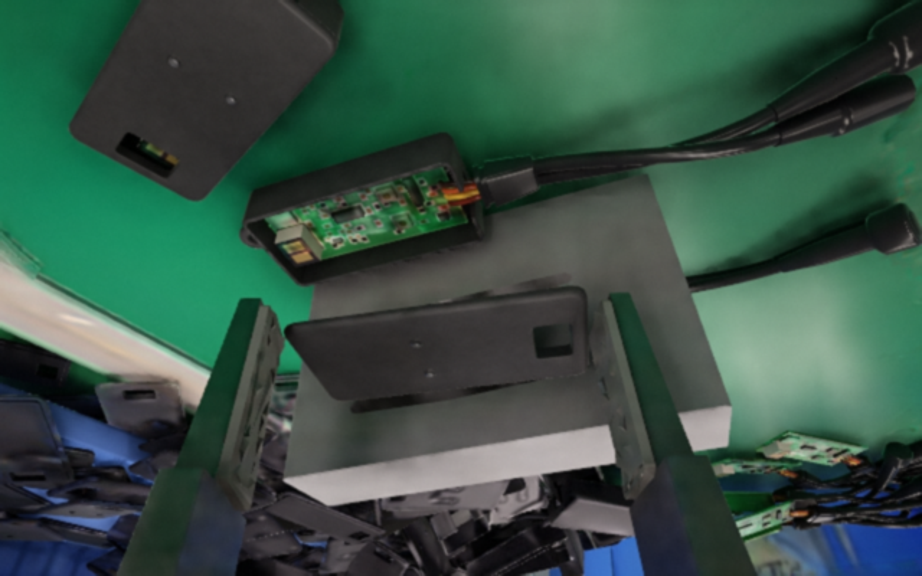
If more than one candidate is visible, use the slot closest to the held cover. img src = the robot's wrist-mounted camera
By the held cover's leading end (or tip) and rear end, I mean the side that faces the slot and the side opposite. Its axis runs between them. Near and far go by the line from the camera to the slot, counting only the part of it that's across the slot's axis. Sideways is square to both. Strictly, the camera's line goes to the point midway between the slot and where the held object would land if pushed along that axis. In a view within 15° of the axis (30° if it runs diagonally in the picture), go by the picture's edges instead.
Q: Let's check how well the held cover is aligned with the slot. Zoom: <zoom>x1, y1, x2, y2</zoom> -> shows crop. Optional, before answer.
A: <zoom>250, 66, 760, 576</zoom>
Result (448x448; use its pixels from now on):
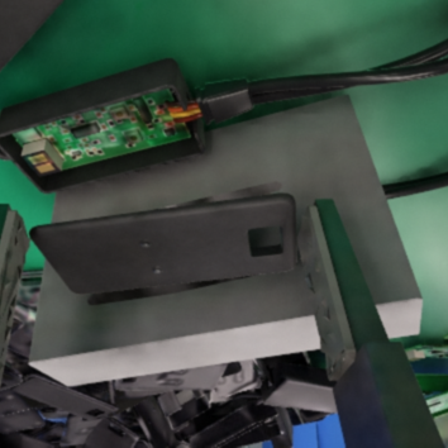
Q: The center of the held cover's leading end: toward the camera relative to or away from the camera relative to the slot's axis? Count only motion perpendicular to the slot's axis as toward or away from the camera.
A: Toward
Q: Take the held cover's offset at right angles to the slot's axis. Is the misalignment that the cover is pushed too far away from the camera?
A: No
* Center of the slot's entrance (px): (187, 283)
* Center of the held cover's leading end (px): (181, 282)
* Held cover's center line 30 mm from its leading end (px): (159, 224)
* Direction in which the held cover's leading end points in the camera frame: [0.18, 0.62, 0.76]
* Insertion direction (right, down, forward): [0.32, 0.57, 0.75]
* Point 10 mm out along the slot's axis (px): (176, 268)
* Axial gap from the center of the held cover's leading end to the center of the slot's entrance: 6.6 mm
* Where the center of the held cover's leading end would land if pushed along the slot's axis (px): (188, 291)
